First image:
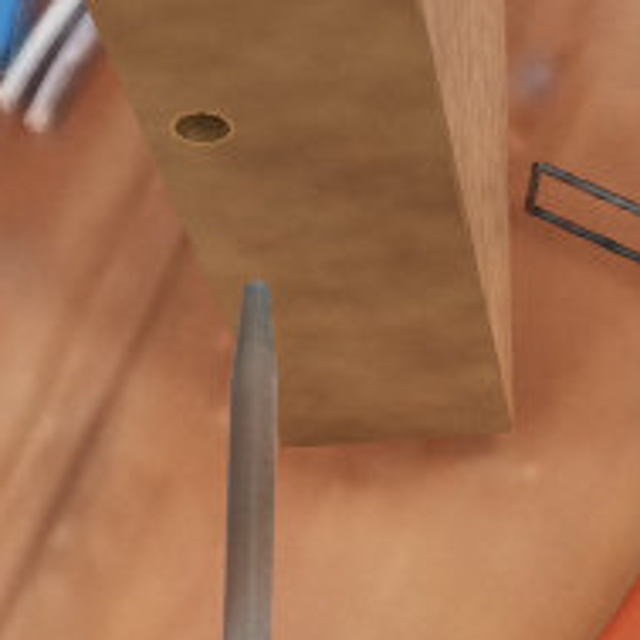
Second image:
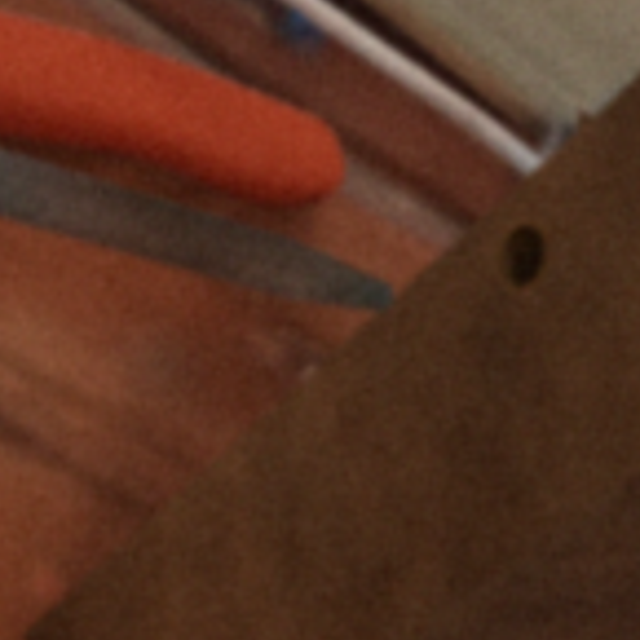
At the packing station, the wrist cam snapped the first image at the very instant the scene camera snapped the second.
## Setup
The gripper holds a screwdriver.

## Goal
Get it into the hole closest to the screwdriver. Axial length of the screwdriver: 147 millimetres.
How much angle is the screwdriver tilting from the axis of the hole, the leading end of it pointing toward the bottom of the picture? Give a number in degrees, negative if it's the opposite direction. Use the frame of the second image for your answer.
+1
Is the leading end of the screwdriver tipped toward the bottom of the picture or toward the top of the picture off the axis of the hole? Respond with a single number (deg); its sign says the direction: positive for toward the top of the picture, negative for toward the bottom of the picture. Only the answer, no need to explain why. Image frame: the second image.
-1
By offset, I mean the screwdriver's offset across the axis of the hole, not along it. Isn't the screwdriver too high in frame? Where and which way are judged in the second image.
No
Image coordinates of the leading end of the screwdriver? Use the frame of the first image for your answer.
(256, 286)
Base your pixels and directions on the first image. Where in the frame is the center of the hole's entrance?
(202, 128)
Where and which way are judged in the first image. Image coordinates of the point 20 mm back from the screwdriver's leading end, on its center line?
(252, 482)
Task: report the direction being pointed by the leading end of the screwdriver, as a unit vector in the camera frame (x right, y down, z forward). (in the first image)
[0.02, -0.94, 0.33]
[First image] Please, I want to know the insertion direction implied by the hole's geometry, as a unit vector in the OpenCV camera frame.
[0.02, -0.95, 0.30]
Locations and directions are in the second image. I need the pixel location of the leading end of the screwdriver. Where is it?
(382, 296)
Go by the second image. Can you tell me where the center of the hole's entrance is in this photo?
(522, 255)
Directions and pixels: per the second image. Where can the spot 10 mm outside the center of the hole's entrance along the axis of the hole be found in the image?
(439, 231)
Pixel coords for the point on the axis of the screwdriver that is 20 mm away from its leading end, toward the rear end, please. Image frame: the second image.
(193, 242)
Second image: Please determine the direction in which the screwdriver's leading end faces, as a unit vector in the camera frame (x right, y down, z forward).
[0.69, 0.12, 0.71]
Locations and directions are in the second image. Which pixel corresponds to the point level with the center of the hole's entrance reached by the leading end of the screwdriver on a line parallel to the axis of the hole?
(507, 329)
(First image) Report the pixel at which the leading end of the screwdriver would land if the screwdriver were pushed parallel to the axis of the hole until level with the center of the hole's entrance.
(258, 147)
